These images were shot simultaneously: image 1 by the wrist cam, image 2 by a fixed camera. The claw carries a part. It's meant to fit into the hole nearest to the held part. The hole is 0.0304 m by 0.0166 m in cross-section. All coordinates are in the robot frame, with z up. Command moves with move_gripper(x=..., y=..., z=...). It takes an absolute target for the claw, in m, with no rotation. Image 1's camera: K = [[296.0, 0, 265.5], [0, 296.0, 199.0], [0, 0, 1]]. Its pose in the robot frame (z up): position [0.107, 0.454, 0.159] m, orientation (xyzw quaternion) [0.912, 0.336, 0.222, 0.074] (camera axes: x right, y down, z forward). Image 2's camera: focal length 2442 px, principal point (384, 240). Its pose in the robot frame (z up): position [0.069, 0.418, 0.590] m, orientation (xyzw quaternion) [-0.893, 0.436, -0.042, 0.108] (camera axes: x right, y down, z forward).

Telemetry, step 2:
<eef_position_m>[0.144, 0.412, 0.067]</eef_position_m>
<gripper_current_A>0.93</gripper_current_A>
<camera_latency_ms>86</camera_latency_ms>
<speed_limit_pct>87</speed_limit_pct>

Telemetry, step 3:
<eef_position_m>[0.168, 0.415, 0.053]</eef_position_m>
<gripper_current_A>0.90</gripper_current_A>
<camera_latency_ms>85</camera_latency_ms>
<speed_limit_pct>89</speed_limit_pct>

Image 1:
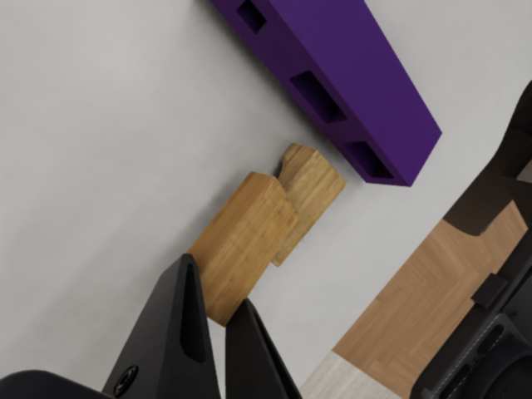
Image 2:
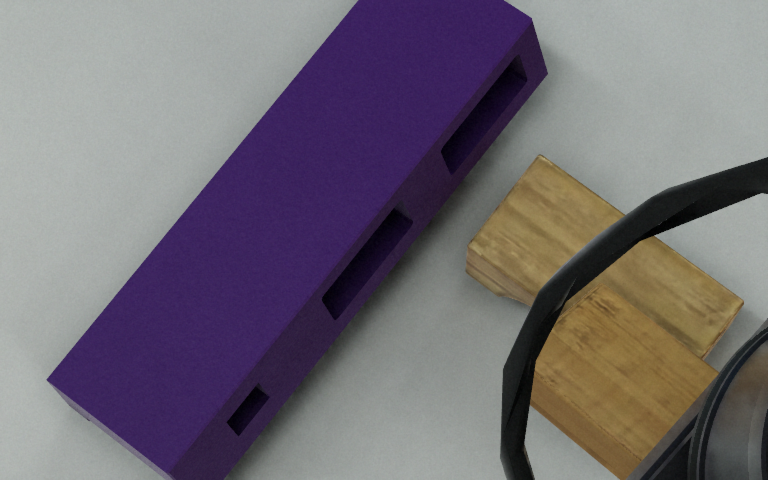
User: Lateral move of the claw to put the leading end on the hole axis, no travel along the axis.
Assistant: move_gripper(x=0.157, y=0.415, z=0.055)

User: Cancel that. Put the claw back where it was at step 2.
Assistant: move_gripper(x=0.144, y=0.412, z=0.067)

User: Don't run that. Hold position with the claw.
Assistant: move_gripper(x=0.168, y=0.415, z=0.053)
